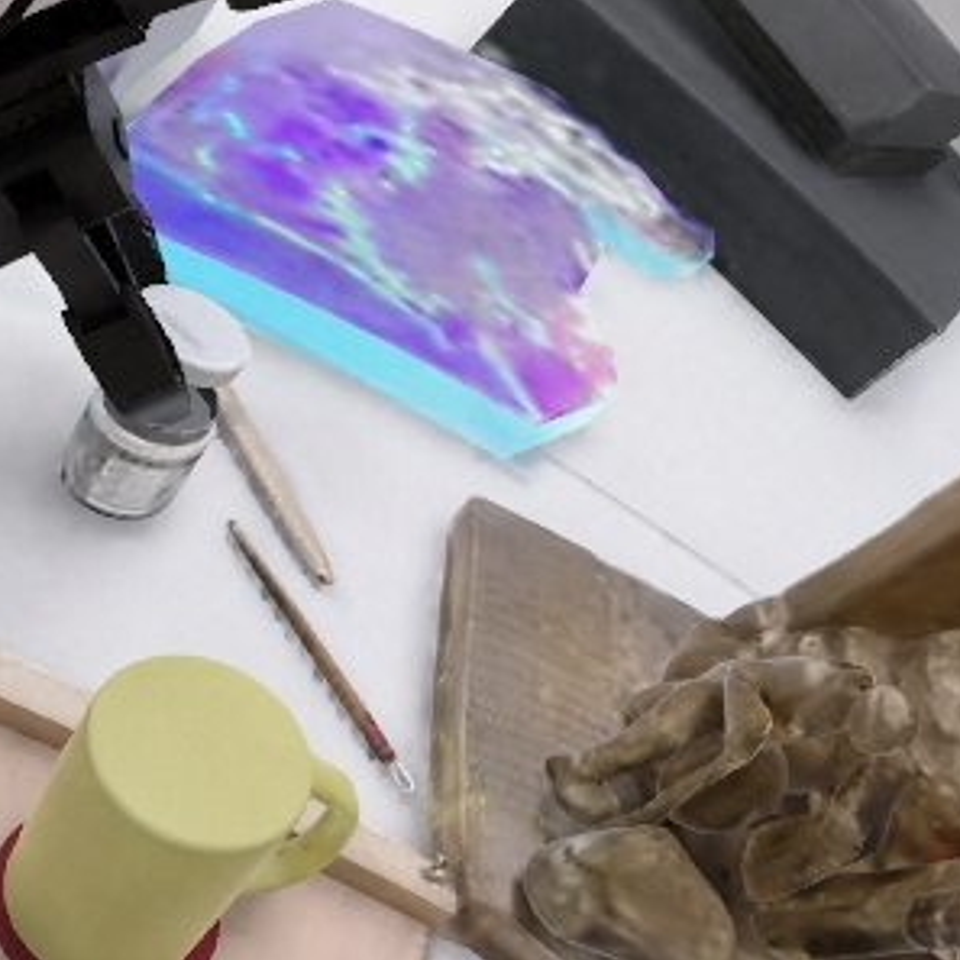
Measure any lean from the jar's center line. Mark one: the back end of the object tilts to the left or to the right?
right

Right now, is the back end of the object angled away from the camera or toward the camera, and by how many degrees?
Away from the camera, 4 degrees

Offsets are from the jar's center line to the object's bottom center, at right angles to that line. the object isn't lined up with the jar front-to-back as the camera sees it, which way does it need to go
forward, toward the camera

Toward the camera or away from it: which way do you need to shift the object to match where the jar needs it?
Toward
